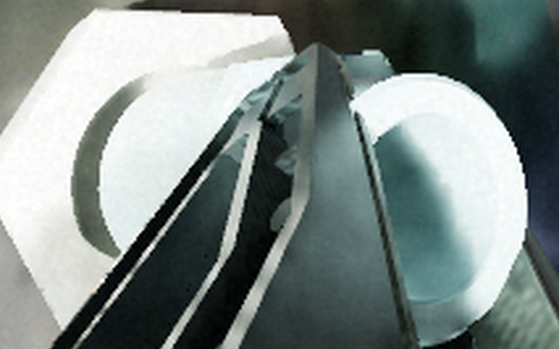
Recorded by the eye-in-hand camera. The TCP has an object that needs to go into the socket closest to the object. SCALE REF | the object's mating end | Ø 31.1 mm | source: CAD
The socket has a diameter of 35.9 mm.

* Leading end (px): (200, 175)

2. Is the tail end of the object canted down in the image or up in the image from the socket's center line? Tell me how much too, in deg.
Up, 1°

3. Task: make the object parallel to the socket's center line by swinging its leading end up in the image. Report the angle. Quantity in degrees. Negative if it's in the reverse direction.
+1

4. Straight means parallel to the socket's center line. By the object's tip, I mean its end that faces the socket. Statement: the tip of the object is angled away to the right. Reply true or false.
false

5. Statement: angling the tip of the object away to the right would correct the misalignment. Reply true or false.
true

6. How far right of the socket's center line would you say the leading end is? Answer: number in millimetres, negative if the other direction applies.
+0.3

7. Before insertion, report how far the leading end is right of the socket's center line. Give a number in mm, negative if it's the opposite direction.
+0.3

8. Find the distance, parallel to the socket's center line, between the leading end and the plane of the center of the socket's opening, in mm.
Hard to tell when looking along the axis: about 1 to 17 mm. A side view would settle it.
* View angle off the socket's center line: 13°
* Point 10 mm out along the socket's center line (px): (199, 181)
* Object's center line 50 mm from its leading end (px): (370, 198)
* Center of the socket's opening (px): (186, 176)

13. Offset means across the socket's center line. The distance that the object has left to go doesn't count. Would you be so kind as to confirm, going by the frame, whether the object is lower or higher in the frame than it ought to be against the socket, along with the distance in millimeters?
Higher, 0.8 mm

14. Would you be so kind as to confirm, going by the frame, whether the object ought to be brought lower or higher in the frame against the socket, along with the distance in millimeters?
Lower, 0.8 mm
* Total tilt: 8°
